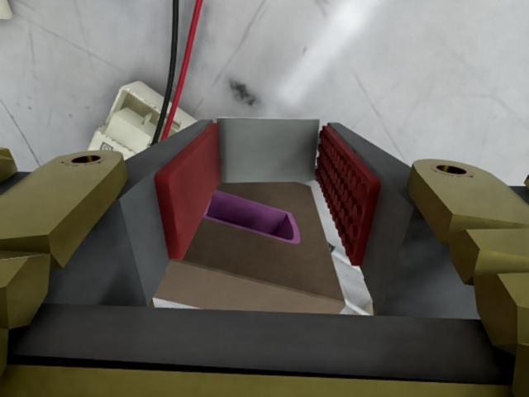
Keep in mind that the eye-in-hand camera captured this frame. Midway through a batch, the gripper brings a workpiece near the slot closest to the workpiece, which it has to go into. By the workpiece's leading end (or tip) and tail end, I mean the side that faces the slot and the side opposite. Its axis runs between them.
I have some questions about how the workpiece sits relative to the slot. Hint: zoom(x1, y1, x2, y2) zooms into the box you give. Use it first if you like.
zoom(190, 100, 370, 280)
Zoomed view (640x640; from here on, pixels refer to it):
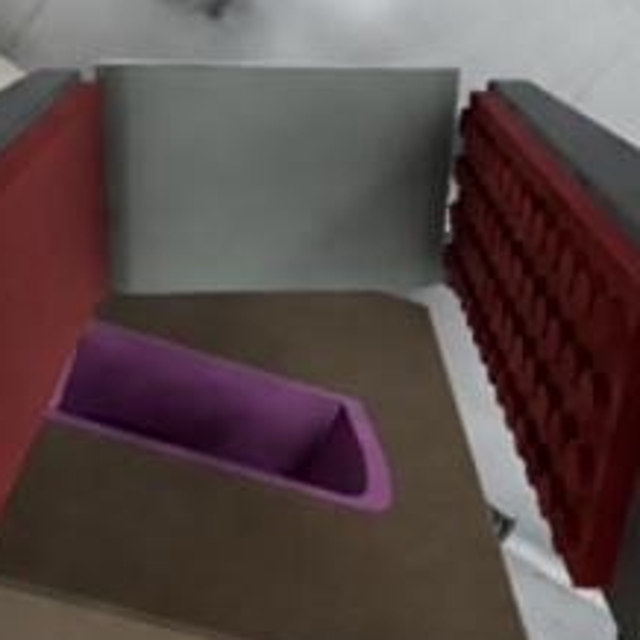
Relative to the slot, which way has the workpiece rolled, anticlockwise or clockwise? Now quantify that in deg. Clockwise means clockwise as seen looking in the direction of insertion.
Anticlockwise, 6°
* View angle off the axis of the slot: 56°
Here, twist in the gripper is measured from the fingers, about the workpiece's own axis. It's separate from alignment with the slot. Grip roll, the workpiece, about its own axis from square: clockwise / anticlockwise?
Anticlockwise
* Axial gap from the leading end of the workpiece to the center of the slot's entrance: 22.0 mm
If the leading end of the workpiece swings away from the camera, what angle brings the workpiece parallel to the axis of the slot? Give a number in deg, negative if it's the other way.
+8
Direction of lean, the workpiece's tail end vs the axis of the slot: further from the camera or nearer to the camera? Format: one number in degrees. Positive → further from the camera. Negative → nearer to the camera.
+8
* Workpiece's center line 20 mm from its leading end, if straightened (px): (331, 122)
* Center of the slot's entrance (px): (213, 406)
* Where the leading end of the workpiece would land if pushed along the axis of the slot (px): (212, 408)
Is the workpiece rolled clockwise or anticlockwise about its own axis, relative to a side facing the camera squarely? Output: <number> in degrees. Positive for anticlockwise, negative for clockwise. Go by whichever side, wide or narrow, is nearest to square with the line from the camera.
+8
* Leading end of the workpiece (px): (269, 271)
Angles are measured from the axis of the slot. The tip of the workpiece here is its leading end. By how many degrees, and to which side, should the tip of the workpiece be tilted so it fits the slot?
20° to the left
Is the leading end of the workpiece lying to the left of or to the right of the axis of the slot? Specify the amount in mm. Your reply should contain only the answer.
0.0 mm
